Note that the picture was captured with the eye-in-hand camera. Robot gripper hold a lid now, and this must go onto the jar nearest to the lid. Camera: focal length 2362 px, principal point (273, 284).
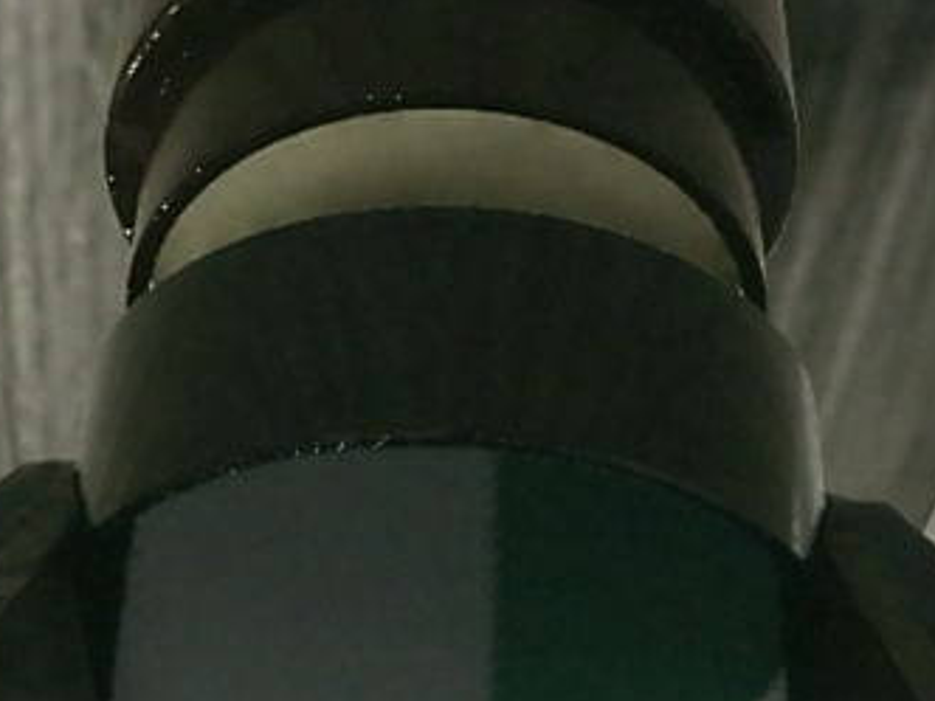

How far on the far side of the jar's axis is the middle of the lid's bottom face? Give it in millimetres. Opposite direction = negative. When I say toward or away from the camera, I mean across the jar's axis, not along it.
4.1
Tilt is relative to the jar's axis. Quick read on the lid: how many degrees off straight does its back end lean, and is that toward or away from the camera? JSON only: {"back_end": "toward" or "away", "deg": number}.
{"back_end": "away", "deg": 5}
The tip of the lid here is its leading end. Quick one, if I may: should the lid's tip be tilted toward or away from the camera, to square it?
Away
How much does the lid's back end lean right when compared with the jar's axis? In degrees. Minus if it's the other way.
0
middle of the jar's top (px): (443, 330)
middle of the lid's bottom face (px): (446, 436)
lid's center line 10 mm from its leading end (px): (442, 575)
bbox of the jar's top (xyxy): [122, 91, 768, 524]
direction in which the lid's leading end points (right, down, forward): [0.07, -0.78, 0.62]
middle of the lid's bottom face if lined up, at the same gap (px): (441, 394)
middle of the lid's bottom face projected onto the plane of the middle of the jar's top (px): (448, 372)
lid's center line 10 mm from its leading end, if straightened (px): (443, 567)
